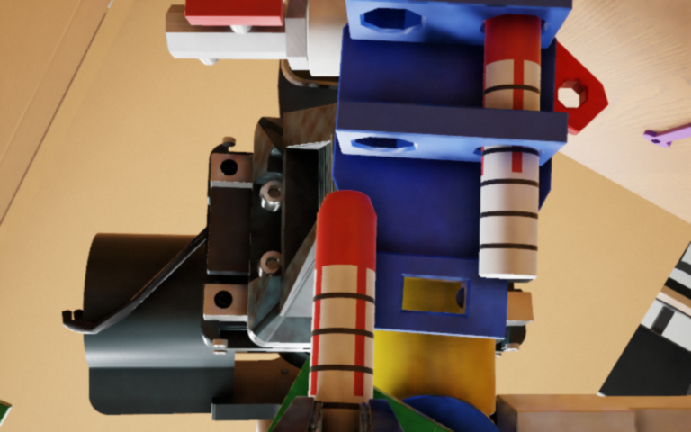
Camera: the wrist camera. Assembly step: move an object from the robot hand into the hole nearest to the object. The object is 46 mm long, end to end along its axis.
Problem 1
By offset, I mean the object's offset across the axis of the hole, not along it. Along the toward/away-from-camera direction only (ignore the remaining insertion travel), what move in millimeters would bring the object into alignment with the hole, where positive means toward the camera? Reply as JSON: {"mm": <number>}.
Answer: {"mm": -6.2}
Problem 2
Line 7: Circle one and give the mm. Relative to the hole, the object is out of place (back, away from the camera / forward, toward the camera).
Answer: Forward, toward the camera, 6.2 mm
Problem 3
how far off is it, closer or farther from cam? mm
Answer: closer, 6.2 mm
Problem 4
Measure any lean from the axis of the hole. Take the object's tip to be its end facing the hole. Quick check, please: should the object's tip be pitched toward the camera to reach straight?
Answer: Yes
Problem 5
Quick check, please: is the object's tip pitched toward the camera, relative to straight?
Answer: No
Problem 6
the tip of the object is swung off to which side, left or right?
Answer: left
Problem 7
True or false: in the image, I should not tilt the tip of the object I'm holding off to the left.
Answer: True
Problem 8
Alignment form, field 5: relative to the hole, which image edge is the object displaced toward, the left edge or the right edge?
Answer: Left edge
